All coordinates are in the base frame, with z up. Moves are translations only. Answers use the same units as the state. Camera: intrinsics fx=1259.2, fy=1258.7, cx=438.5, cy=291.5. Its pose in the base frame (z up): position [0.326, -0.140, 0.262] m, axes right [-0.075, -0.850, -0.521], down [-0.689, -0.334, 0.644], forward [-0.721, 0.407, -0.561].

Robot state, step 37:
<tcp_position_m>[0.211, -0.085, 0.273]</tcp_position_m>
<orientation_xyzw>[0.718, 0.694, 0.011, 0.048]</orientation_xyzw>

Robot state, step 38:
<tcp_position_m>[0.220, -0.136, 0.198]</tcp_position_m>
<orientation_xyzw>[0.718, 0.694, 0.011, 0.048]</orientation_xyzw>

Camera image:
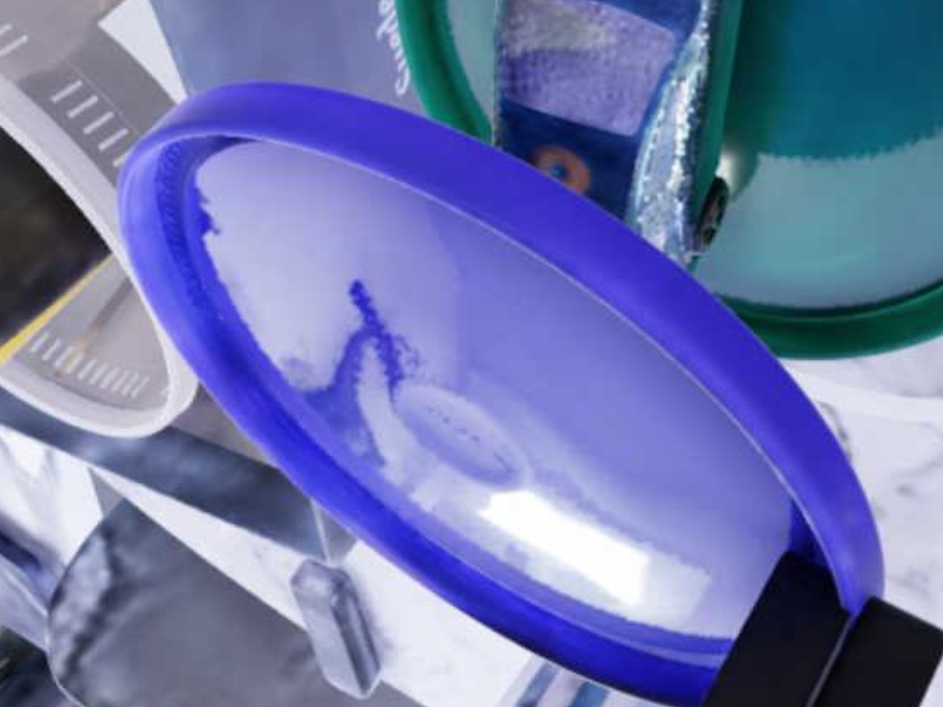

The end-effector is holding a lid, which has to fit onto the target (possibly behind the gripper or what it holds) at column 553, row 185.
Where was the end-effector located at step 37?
[0.211, -0.085, 0.273]
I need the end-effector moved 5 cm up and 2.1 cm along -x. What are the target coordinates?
[0.199, -0.136, 0.248]
